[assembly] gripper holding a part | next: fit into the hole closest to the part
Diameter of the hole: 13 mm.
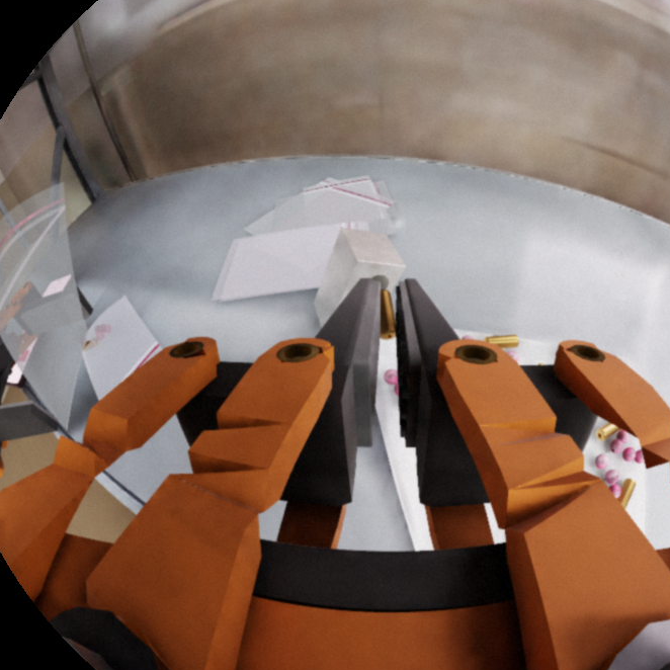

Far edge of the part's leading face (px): (383, 298)
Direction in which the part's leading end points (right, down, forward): [-0.15, -0.89, 0.43]

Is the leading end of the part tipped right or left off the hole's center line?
Right

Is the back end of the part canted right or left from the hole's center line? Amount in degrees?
Left, 14 degrees
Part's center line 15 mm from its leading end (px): (387, 326)
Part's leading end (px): (381, 293)

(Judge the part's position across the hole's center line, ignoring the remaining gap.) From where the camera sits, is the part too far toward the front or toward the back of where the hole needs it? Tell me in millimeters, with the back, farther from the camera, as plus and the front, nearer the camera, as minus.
-13.2 mm

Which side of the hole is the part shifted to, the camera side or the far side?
The camera side, 13.2 mm.

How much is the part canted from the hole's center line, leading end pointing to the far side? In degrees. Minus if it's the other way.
-6
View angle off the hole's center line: 48 degrees
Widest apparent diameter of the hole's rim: 28 px
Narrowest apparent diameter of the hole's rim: 18 px
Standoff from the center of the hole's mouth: 17.0 mm
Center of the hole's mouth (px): (375, 285)
